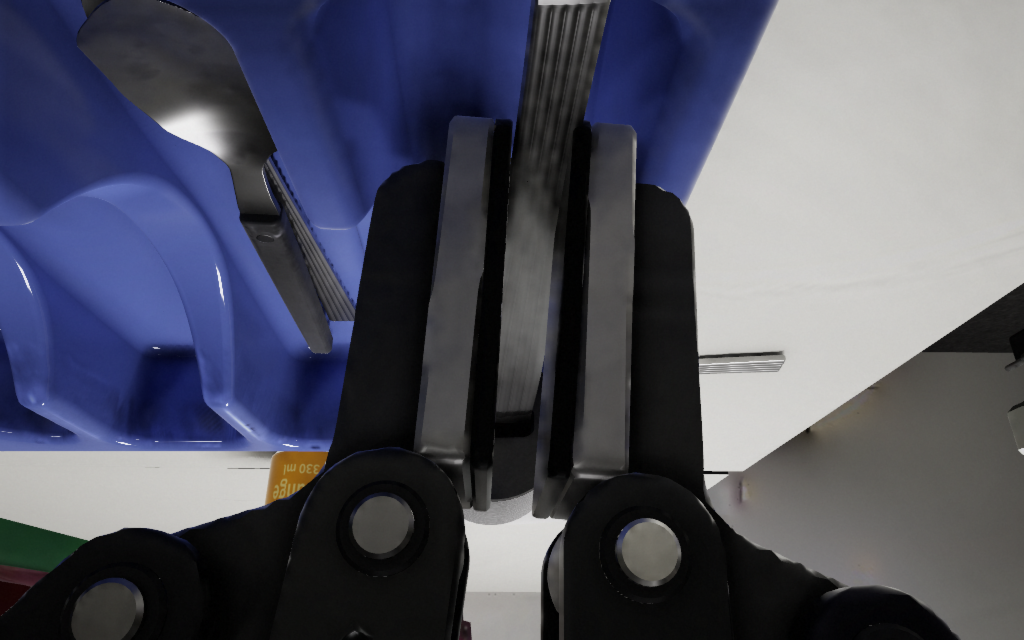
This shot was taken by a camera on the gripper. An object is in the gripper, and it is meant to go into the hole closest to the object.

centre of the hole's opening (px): (493, 423)
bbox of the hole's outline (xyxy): [451, 409, 534, 437]
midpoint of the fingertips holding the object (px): (537, 173)
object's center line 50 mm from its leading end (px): (515, 321)
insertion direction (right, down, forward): [-0.04, 0.42, 0.91]
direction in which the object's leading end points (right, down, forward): [-0.06, 0.44, 0.90]
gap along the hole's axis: 1.2 mm
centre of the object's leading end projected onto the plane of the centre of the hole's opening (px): (501, 416)
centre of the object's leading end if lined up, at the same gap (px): (493, 422)
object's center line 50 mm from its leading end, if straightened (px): (508, 325)

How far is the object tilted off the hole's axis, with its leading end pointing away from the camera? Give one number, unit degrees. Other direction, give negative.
-1

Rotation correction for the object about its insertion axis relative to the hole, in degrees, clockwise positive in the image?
+7

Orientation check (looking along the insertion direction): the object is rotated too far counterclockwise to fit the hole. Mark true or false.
True

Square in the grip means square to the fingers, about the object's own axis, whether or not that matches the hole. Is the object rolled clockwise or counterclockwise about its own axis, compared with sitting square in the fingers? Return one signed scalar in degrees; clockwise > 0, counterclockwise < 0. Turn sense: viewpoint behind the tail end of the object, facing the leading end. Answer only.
-11

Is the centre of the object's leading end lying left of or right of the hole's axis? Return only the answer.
right

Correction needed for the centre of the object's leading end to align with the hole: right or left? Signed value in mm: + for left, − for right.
+1.8

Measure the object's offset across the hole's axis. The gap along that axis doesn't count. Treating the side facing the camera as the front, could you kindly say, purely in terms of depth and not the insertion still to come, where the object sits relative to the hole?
Behind it
